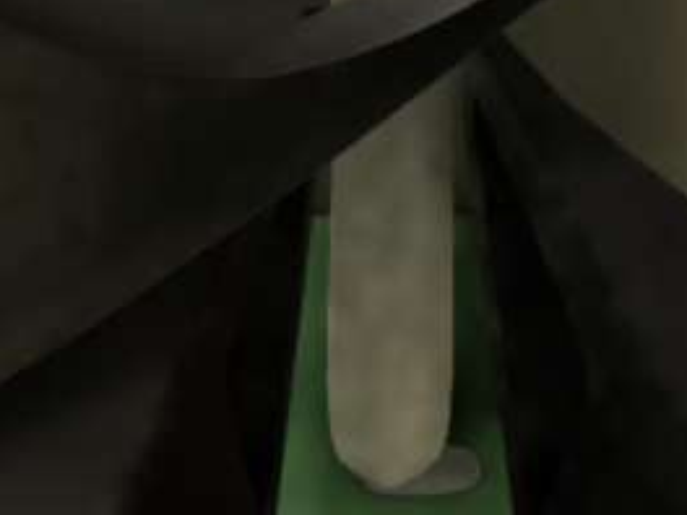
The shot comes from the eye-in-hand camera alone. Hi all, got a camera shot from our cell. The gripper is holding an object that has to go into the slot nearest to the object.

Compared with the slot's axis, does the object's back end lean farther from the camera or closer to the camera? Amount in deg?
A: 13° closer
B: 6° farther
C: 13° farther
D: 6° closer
B
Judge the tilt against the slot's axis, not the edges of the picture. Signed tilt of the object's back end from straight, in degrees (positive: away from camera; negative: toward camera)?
+6°
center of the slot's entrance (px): (420, 469)
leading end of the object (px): (388, 464)
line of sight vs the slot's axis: 26°
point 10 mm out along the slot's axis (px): (421, 441)
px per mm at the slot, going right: 4.6
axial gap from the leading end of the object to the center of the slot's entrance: 1 mm
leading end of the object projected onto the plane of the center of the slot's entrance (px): (388, 468)
